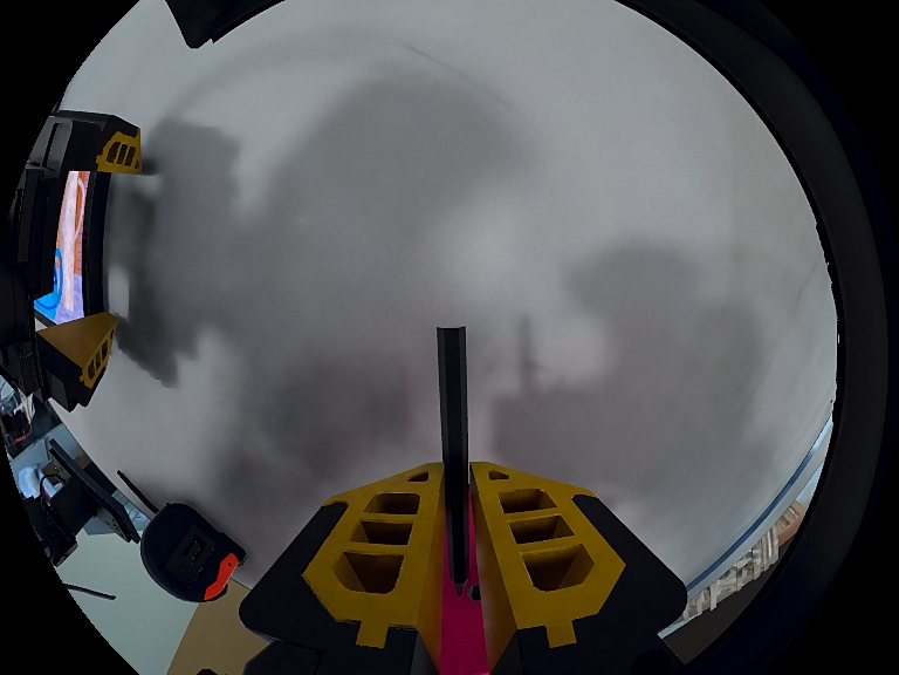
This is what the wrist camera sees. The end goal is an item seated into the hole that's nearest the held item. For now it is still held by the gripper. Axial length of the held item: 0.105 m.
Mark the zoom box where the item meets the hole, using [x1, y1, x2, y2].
[390, 540, 510, 660]
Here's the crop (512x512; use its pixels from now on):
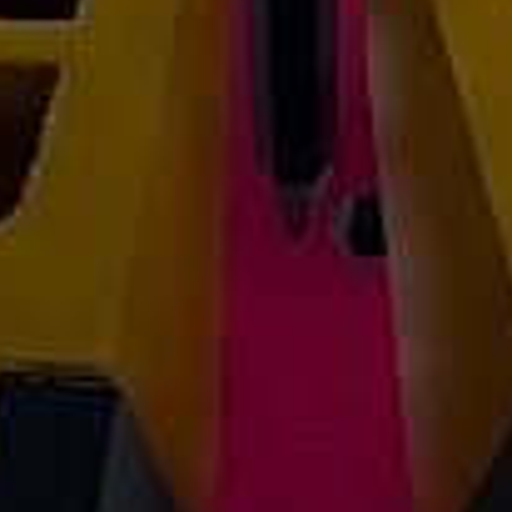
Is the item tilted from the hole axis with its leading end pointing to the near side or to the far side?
near side
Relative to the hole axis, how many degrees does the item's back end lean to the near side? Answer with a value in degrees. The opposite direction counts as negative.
-9
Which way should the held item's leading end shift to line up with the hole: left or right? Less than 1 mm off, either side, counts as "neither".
right
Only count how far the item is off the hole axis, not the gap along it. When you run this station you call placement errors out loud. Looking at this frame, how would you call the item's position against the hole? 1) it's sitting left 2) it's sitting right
1
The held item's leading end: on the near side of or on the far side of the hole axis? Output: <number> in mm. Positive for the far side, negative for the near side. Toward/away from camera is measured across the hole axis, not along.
-4.0
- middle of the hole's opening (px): (377,225)
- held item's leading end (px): (297,236)
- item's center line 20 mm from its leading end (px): (293,109)
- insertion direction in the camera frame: [0.02, 0.95, 0.30]
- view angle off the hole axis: 27 degrees
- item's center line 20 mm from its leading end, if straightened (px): (297,139)
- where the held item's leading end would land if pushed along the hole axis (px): (297,256)
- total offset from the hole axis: 8.5 mm
